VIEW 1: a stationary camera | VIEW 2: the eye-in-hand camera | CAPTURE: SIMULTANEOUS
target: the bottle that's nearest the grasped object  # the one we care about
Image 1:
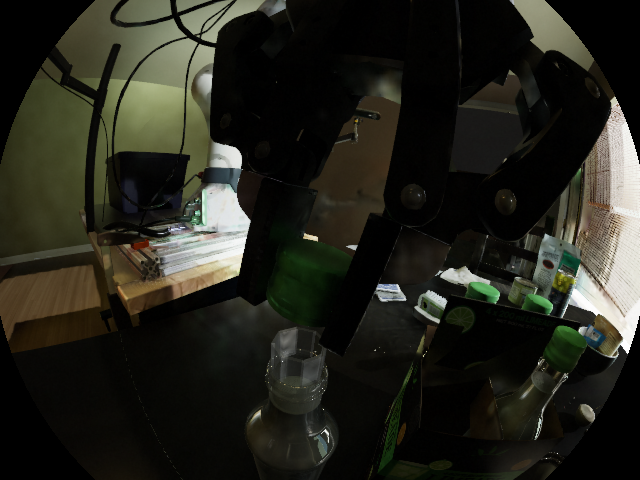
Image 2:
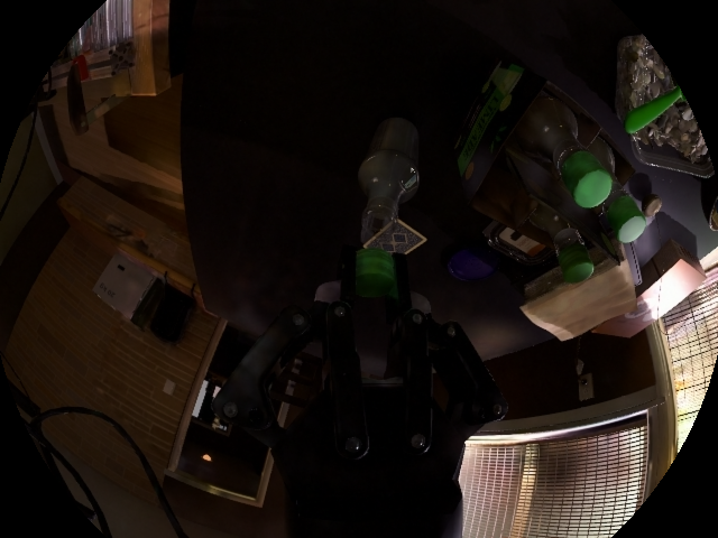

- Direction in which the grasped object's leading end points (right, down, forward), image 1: [-0.31, 0.92, 0.24]
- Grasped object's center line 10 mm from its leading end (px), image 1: (314, 275)
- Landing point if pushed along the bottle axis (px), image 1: (300, 343)
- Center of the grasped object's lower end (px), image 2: (371, 261)
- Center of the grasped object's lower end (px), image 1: (304, 302)
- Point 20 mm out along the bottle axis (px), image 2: (370, 264)
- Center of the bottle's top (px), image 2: (375, 239)
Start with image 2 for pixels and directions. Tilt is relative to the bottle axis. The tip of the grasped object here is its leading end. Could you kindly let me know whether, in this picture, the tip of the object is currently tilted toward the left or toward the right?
The tip is tilted toward the left.
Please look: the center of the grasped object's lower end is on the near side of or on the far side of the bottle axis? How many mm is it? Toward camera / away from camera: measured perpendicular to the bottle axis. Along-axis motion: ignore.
0.2 mm to the far side
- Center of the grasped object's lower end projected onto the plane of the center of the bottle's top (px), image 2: (376, 239)
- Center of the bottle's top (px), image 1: (299, 343)
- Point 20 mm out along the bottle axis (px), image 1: (304, 294)
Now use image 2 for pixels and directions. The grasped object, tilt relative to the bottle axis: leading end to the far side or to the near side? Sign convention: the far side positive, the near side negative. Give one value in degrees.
2
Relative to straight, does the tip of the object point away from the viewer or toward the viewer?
away
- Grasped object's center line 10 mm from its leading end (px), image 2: (371, 275)
